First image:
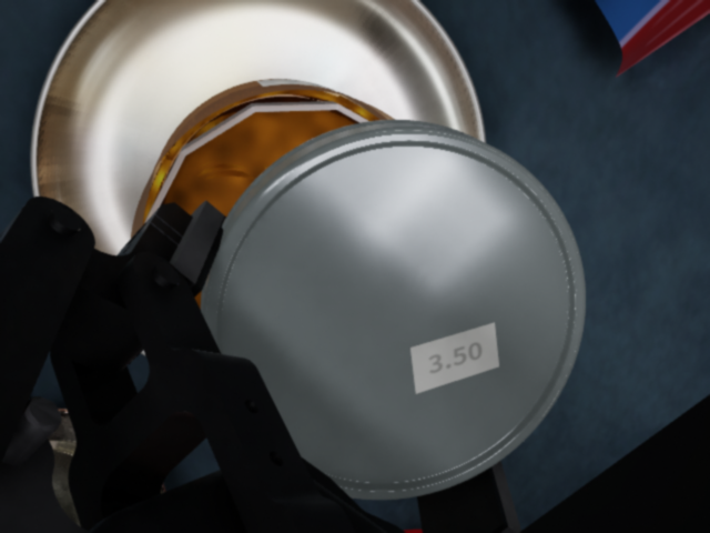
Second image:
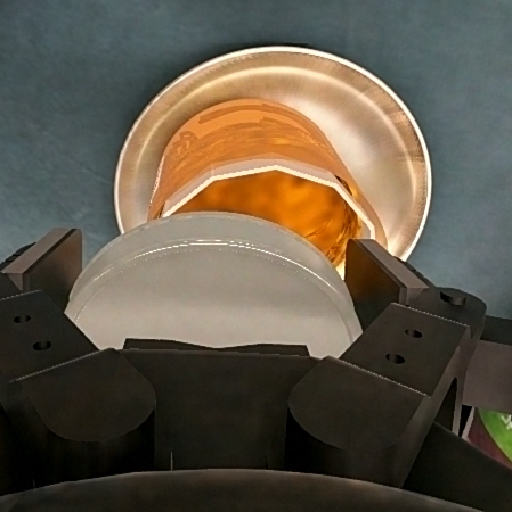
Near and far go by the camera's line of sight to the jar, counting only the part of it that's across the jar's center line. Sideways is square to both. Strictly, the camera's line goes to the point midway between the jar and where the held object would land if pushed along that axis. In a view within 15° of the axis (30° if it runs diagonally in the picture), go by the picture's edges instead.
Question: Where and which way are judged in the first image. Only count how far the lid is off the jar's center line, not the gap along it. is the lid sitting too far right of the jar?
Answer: yes

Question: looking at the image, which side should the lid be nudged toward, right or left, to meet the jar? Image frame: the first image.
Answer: left

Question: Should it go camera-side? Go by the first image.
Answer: Yes.

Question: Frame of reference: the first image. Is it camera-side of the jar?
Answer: No.

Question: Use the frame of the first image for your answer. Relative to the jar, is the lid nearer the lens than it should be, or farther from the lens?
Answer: Farther
